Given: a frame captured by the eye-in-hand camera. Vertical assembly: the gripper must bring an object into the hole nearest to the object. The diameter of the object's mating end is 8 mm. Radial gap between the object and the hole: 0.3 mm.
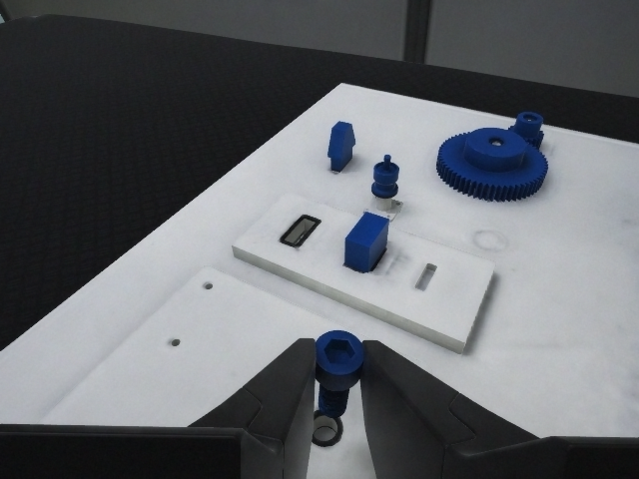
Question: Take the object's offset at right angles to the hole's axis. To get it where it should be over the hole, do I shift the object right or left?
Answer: left
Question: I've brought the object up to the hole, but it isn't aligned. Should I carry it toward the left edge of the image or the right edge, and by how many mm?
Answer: The left edge, 3 mm
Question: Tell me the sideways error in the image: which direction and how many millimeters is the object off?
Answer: Right, 3 mm
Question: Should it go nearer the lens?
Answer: No
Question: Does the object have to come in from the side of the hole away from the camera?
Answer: No
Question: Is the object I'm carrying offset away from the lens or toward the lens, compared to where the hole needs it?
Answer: It's offset toward the lens.
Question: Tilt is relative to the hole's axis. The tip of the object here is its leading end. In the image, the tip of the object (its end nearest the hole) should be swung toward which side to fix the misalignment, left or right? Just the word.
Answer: right
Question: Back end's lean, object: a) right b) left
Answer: a
